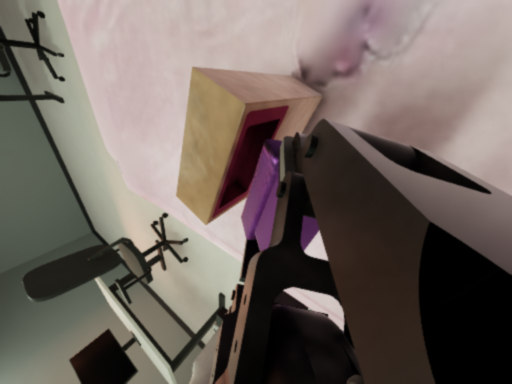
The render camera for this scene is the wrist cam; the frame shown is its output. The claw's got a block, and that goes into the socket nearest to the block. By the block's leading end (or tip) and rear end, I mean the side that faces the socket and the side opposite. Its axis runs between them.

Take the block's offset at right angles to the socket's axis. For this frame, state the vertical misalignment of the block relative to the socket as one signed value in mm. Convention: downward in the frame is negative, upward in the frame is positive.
+1.4 mm
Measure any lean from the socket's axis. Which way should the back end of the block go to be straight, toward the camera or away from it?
Away from the camera, by 35°.
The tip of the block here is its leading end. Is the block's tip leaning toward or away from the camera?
It's leaning away from the camera.
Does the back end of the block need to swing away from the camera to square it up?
Yes
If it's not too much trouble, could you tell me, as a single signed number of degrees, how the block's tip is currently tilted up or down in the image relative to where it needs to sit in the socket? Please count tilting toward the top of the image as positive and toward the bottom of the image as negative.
+19°
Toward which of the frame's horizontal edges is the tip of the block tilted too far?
Toward the top edge
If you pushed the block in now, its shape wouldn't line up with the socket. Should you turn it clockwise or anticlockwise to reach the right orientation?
Turn it clockwise.
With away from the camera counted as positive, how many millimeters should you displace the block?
-3.2 mm
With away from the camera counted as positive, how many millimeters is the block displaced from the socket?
3.2 mm
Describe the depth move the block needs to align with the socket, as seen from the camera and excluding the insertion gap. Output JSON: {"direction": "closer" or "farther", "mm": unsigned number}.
{"direction": "closer", "mm": 3.2}
